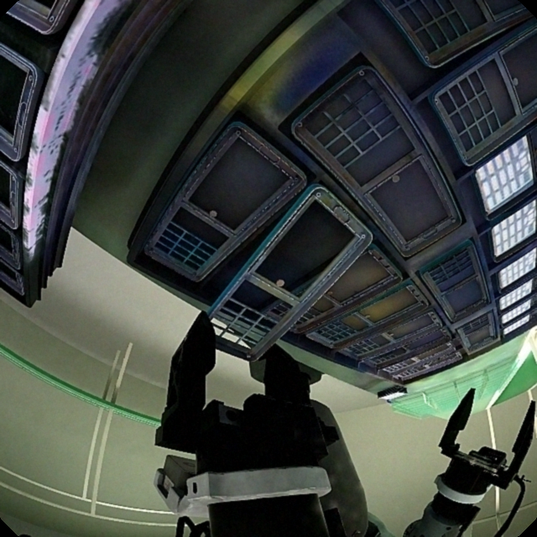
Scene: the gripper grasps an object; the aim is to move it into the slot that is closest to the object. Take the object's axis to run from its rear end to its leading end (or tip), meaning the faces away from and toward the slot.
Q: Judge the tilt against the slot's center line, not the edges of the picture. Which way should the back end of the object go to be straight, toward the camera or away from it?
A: Away from the camera, by 18°.

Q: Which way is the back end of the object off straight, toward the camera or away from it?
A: Toward the camera, by 18°.

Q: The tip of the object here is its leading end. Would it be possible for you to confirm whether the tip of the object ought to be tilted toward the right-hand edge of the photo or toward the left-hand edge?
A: It ought to be tilted toward the right-hand edge.

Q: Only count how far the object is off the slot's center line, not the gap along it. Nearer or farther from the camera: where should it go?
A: farther

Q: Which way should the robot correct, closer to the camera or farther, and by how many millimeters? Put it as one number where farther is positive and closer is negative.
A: +10.7 mm

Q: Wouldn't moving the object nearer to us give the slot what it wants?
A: No
